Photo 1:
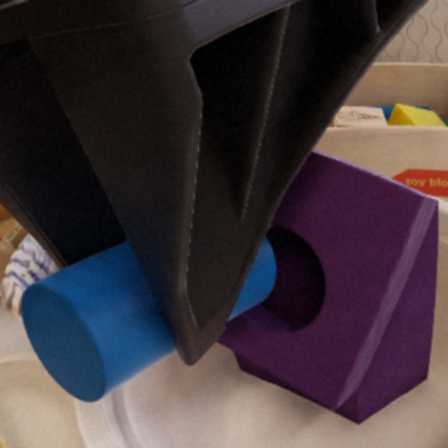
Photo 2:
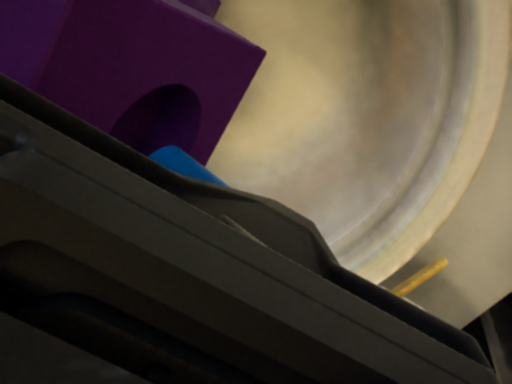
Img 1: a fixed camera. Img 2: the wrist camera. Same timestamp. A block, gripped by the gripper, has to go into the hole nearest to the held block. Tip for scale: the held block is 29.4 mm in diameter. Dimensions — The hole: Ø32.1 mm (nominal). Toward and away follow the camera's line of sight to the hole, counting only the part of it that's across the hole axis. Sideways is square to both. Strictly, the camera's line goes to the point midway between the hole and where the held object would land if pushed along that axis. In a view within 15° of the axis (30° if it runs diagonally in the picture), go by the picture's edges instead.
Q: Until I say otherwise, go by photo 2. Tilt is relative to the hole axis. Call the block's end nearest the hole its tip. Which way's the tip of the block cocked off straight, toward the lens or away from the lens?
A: Toward
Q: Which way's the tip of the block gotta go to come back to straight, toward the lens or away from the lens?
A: Away
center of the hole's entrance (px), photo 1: [272, 280]
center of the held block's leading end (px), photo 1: [232, 257]
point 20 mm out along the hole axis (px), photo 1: [235, 291]
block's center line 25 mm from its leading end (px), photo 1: [170, 286]
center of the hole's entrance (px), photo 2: [152, 145]
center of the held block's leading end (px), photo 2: [138, 196]
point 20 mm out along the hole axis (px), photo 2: [213, 192]
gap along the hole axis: 5.0 mm
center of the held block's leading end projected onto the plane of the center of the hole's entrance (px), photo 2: [123, 184]
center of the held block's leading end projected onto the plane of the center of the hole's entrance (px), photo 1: [241, 255]
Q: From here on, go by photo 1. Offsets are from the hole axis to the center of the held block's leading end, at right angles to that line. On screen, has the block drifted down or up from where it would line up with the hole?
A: Up
